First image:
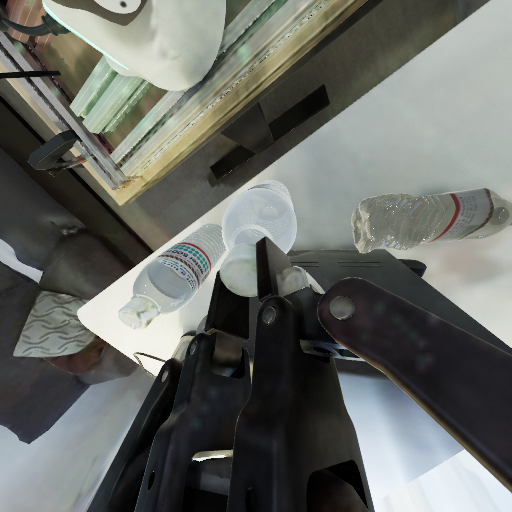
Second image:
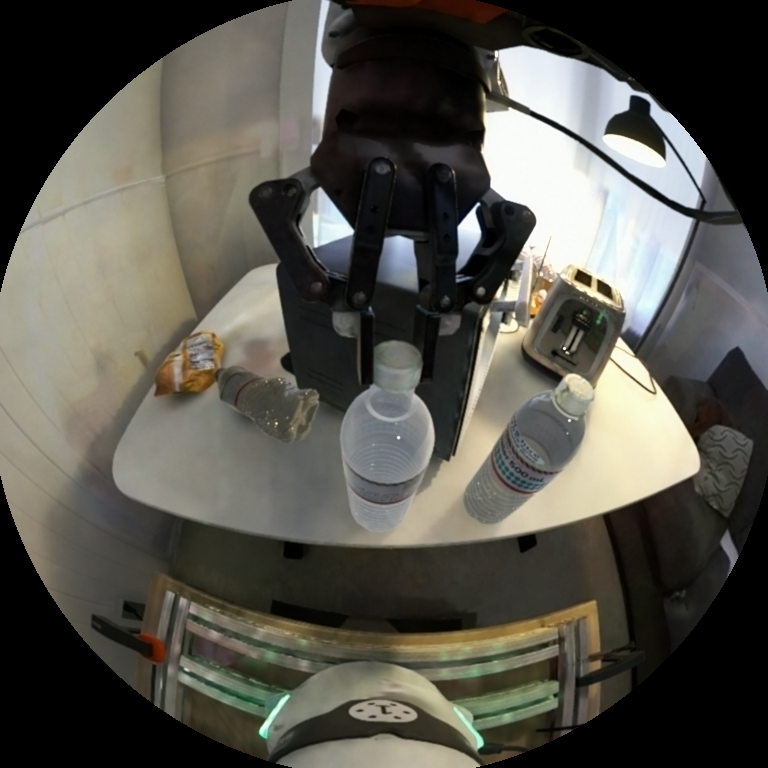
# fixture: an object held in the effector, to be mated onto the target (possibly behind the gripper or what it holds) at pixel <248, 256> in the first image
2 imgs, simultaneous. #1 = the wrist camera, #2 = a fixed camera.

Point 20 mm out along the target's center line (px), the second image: (396, 353)
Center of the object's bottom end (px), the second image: (395, 375)
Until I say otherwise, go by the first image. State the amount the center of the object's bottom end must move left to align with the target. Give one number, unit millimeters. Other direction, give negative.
2.3
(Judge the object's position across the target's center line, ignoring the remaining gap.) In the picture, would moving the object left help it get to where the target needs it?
Yes
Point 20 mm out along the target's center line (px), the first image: (240, 276)
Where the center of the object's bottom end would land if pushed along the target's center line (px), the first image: (250, 261)
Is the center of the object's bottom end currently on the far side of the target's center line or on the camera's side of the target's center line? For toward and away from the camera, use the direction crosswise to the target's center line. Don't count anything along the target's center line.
Far side
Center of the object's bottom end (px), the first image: (249, 264)
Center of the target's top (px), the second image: (392, 383)
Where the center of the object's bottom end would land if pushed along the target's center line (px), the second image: (394, 378)
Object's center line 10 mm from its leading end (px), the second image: (396, 360)
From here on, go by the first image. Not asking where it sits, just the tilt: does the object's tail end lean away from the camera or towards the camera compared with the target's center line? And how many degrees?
0°
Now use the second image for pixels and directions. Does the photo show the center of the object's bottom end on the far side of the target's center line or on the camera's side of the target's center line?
Far side
